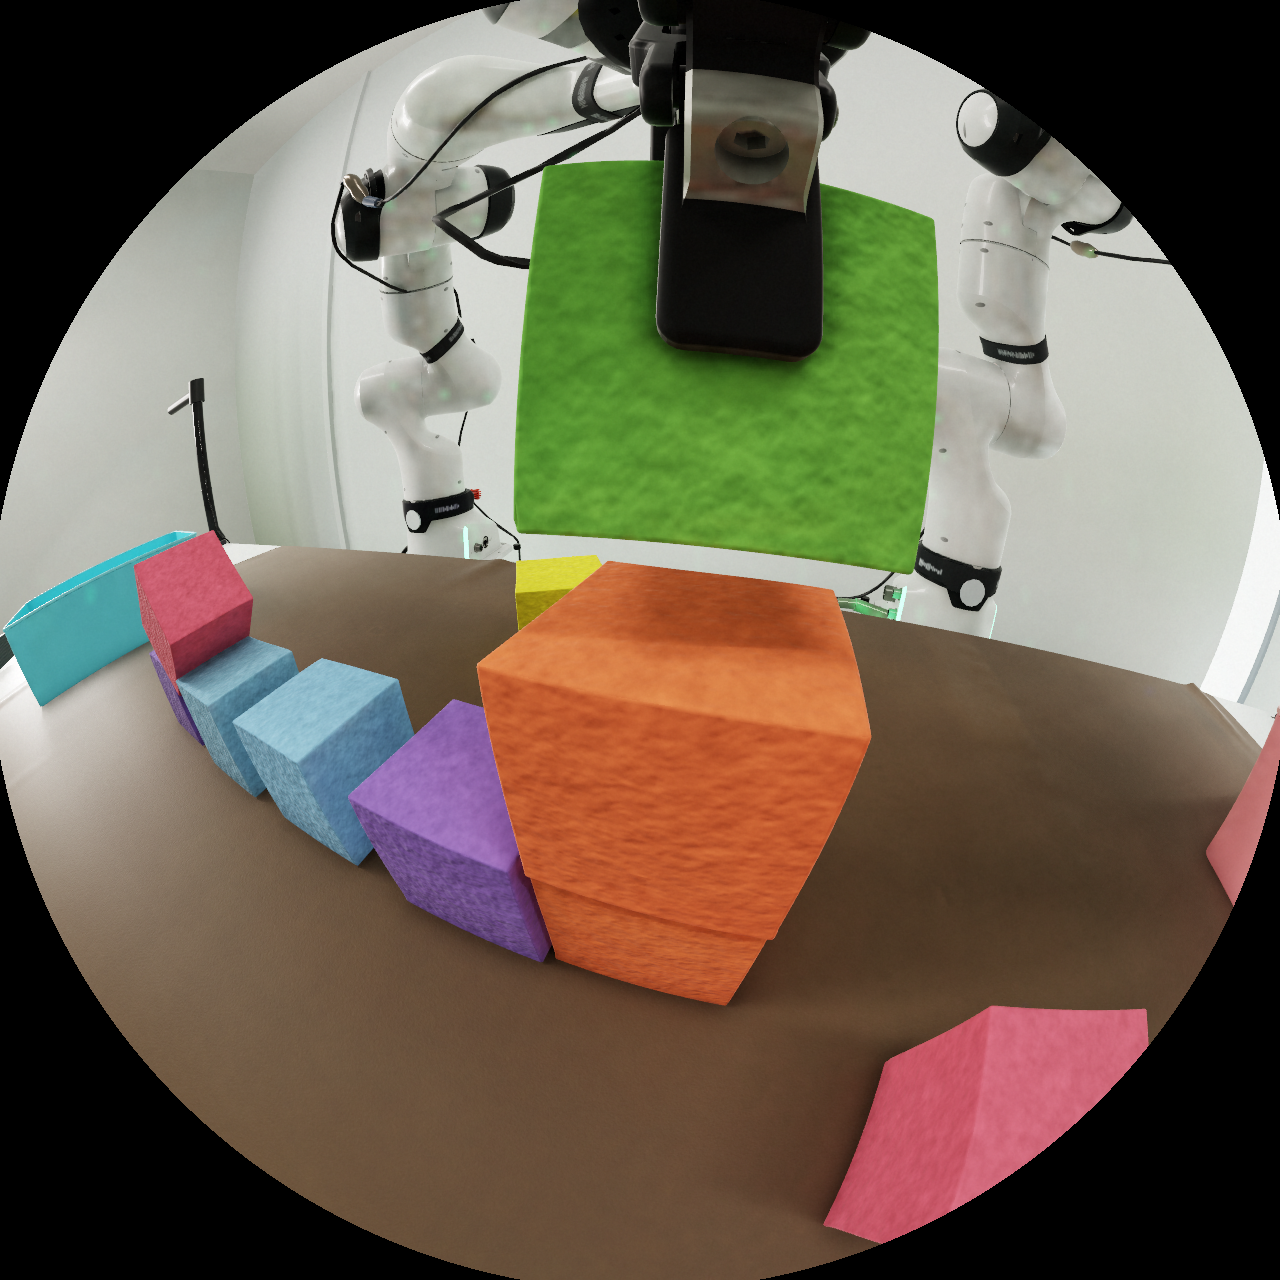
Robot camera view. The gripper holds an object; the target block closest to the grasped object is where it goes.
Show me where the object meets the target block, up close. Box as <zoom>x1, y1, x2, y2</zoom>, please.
<zoom>270, 360, 950, 1040</zoom>
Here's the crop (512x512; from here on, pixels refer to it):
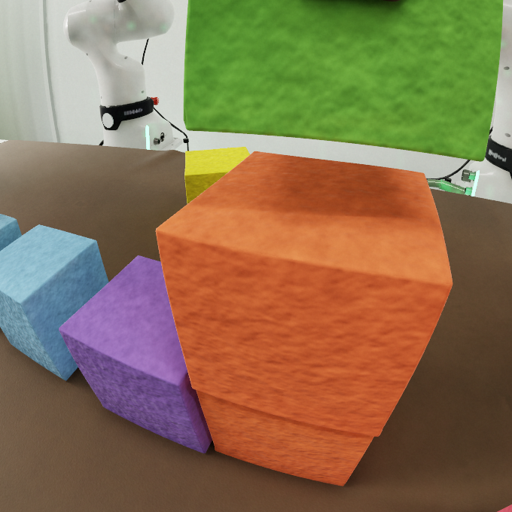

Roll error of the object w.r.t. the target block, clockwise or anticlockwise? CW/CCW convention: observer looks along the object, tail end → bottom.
anticlockwise

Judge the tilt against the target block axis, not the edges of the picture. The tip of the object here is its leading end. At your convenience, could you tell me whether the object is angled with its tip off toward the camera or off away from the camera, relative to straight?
Toward

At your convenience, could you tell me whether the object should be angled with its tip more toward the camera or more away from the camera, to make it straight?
Away

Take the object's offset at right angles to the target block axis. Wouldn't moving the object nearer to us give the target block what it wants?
Yes

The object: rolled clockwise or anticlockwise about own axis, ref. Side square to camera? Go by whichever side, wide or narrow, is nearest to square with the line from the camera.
anticlockwise
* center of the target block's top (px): (322,193)
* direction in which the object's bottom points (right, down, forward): [-0.07, 0.92, 0.40]
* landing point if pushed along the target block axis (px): (327,179)
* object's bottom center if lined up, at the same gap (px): (327,129)
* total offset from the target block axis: 11.1 mm
